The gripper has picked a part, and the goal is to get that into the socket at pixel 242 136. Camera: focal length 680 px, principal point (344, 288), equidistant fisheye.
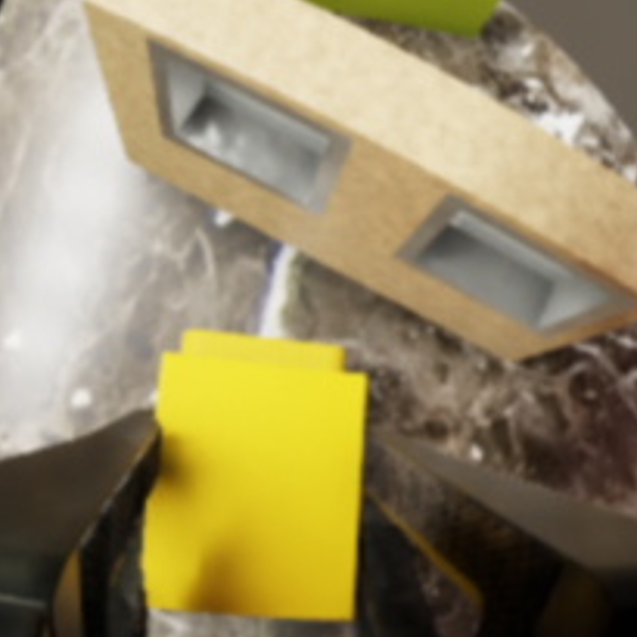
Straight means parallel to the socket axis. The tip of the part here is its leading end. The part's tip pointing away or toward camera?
away
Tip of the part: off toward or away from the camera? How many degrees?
Away, 8°
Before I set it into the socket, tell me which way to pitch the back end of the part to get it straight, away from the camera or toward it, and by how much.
Away from the camera by 8°
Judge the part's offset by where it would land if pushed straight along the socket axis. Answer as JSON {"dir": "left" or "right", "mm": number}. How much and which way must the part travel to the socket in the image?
{"dir": "left", "mm": 22}
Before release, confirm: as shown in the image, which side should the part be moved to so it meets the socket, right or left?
Left
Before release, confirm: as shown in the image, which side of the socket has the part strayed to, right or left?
Right
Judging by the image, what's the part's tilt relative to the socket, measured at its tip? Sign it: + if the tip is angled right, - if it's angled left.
-21°
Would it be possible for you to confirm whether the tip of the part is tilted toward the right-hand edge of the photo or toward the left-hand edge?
It is tilted toward the left-hand edge.
